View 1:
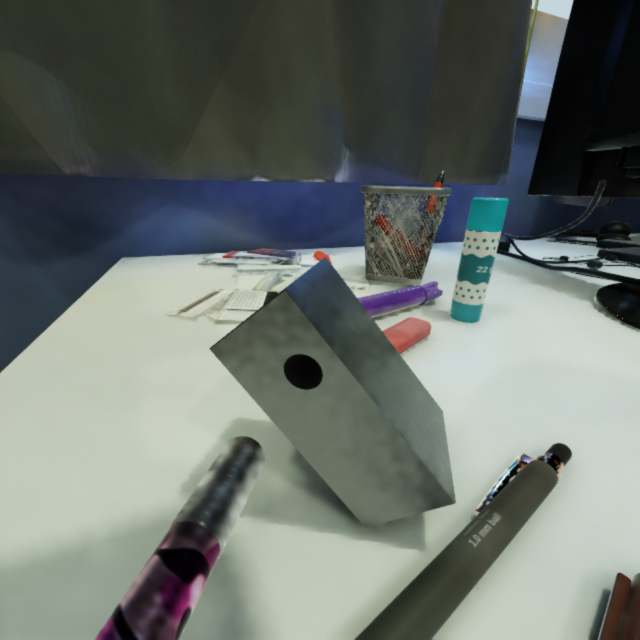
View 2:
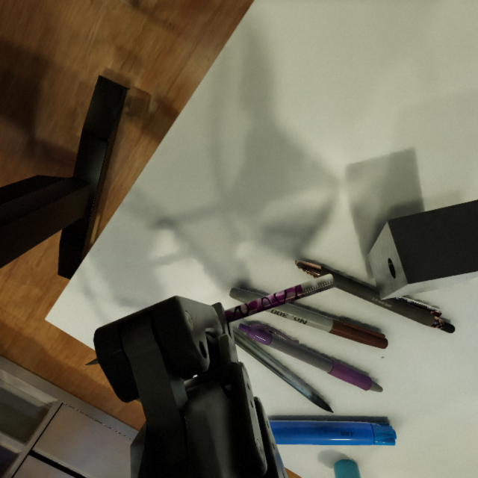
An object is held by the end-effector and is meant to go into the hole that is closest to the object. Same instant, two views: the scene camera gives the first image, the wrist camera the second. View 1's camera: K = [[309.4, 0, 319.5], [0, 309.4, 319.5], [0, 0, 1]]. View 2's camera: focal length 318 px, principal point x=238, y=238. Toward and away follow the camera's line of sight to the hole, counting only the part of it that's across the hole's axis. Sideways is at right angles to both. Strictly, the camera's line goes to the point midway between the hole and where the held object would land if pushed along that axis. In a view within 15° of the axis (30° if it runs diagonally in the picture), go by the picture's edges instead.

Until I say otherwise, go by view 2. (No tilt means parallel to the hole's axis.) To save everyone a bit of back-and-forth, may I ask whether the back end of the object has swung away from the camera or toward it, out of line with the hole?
Toward
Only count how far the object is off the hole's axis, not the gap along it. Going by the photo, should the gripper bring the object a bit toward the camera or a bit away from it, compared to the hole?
A bit away from the camera, 1.9 mm.
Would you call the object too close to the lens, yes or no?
Yes
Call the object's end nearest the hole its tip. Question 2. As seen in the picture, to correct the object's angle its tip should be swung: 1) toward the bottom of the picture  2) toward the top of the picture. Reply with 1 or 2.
1
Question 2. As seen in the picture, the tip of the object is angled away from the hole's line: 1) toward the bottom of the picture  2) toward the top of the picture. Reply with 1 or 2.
2
